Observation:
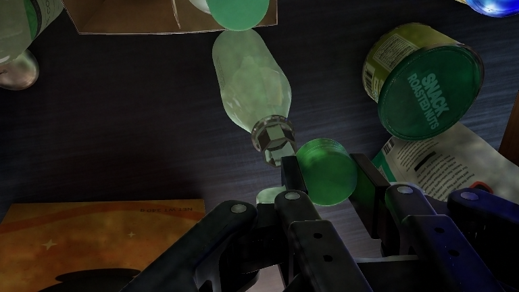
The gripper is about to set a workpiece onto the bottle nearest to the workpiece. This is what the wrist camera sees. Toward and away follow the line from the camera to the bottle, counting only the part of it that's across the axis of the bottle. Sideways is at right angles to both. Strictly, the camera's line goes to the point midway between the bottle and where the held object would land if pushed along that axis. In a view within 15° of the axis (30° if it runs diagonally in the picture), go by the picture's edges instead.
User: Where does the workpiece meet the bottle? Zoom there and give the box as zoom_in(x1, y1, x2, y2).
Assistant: zoom_in(220, 20, 400, 200)
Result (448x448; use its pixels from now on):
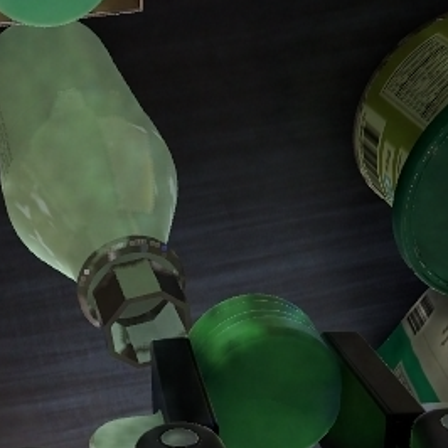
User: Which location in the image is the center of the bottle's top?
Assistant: [149, 330]
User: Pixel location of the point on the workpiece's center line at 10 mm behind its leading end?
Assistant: [260, 379]
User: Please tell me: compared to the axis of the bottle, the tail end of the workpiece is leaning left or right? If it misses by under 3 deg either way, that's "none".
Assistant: none
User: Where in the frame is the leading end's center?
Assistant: [248, 356]
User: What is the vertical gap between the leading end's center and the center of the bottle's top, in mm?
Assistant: 30.8
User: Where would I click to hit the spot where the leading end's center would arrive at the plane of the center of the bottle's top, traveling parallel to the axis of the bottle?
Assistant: [202, 271]
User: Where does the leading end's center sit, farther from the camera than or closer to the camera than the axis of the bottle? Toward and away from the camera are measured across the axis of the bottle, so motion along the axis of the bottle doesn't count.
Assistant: closer
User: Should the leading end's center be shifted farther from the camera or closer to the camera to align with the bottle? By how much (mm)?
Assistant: 8.3 mm farther
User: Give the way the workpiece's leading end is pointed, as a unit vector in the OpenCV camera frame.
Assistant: [-0.06, -0.35, 0.93]
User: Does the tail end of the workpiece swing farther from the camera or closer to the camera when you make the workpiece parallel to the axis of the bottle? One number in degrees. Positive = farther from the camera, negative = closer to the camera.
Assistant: 15
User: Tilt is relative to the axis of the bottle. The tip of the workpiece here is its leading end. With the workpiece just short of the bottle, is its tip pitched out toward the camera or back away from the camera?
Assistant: Back away from the camera
